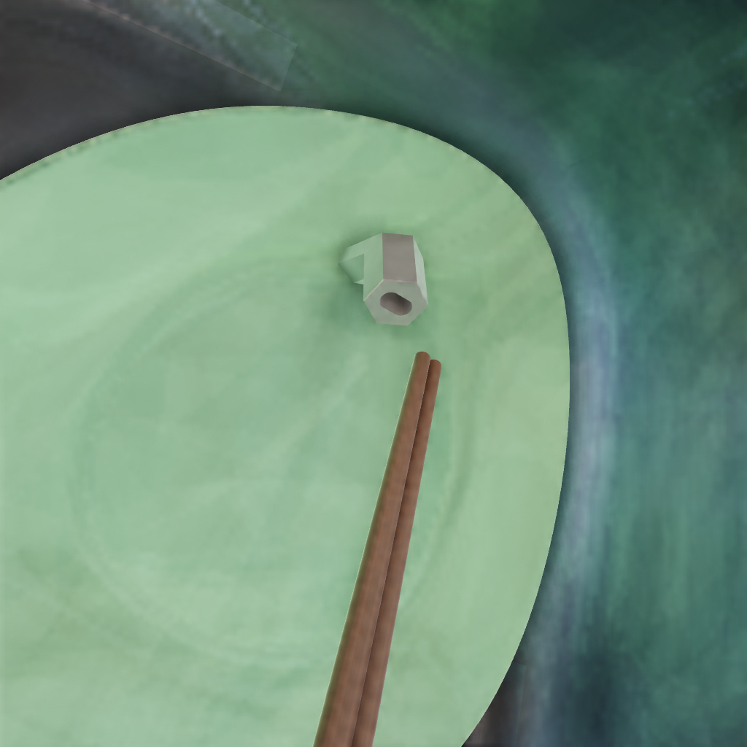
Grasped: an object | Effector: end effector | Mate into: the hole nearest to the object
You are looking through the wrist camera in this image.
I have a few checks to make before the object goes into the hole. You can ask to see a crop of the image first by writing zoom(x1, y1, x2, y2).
zoom(310, 250, 530, 470)
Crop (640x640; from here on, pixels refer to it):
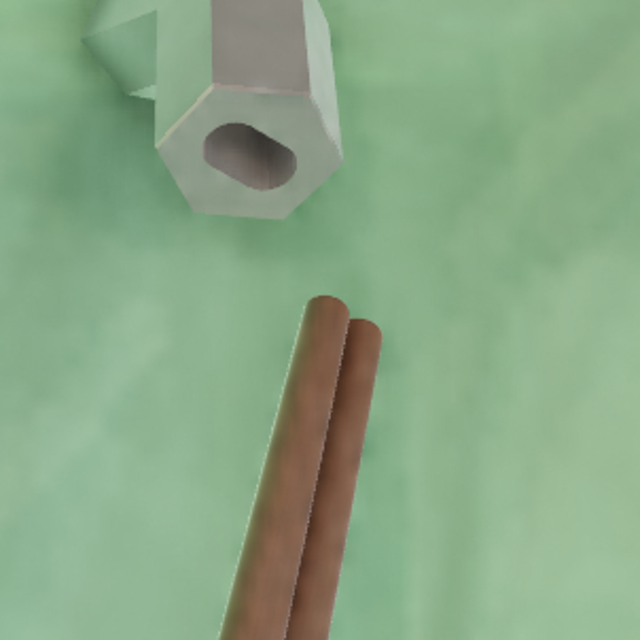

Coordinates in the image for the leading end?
(344, 318)

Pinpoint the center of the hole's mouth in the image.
(249, 157)

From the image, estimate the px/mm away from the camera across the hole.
7.7

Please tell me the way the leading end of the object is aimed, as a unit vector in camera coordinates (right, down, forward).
[0.23, -0.76, 0.60]

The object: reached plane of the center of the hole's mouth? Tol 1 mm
no

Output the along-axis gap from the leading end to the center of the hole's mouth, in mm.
24.5 mm

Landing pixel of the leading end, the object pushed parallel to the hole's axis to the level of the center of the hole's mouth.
(326, 133)

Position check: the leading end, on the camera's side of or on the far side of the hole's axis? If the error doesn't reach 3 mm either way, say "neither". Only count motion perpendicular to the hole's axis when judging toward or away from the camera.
neither

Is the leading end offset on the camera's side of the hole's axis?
yes

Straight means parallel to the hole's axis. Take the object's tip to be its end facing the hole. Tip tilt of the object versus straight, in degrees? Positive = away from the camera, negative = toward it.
-1.5°

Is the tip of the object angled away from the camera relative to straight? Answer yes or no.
no

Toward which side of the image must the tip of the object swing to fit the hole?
Left
